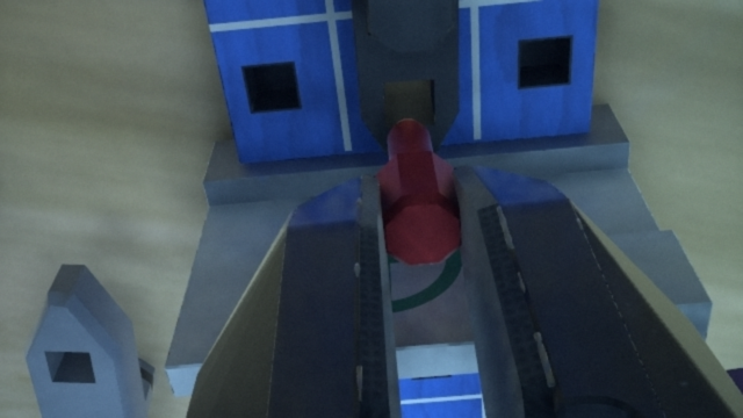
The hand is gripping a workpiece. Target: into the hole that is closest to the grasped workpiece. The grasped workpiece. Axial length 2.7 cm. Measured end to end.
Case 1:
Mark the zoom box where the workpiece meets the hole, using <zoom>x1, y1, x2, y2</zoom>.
<zoom>280, 60, 520, 300</zoom>
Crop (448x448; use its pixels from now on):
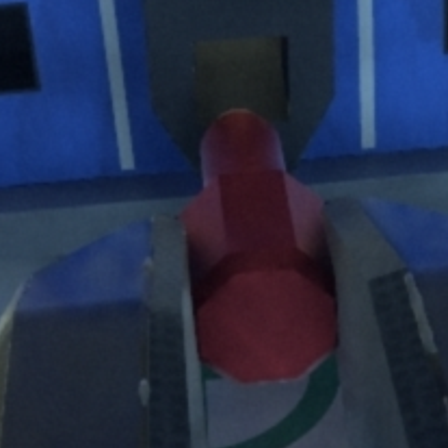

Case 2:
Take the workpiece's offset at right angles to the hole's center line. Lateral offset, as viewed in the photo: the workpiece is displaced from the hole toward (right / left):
Left

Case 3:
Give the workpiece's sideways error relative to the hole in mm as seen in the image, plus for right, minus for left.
-0.7 mm

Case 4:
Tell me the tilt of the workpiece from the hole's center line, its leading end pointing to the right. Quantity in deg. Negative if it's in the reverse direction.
-1.4

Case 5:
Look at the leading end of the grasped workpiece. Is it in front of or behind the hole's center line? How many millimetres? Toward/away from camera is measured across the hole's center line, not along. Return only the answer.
3.7 mm behind

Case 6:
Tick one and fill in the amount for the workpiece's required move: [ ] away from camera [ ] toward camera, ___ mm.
Toward camera, 3.7 mm
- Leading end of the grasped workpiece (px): (237, 130)
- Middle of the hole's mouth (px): (241, 81)
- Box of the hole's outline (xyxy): [191, 35, 290, 126]
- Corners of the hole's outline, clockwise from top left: (191, 41), (288, 35), (290, 120), (197, 126)
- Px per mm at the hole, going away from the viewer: 11.1
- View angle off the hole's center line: 27.6 degrees
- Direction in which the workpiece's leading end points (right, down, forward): [-0.03, -0.57, 0.82]
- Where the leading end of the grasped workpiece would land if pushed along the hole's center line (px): (236, 123)
